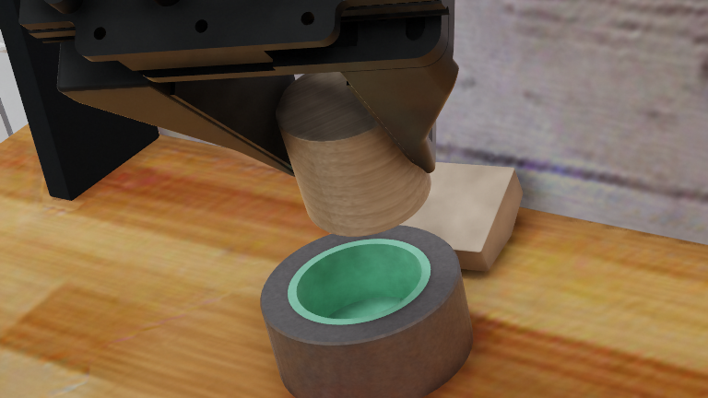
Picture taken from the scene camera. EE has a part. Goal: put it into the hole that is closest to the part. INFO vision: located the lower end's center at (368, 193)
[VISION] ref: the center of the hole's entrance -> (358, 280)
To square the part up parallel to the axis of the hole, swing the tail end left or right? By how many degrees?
3° right

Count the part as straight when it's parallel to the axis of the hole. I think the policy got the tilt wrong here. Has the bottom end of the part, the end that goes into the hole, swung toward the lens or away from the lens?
away

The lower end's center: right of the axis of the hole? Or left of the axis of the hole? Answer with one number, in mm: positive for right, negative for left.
7.3

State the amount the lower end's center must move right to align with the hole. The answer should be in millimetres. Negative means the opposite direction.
-7.3

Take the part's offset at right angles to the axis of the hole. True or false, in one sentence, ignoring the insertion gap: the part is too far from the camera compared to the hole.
False, it is not too far from the camera.

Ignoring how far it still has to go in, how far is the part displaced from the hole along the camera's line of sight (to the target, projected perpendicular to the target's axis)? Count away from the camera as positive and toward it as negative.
-11.1 mm
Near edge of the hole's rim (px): (366, 316)
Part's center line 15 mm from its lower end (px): (354, 145)
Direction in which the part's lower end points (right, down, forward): [0.23, 0.74, 0.63]
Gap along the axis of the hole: 30.9 mm
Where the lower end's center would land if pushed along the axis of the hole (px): (392, 297)
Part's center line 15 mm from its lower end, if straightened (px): (356, 139)
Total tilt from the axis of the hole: 9°
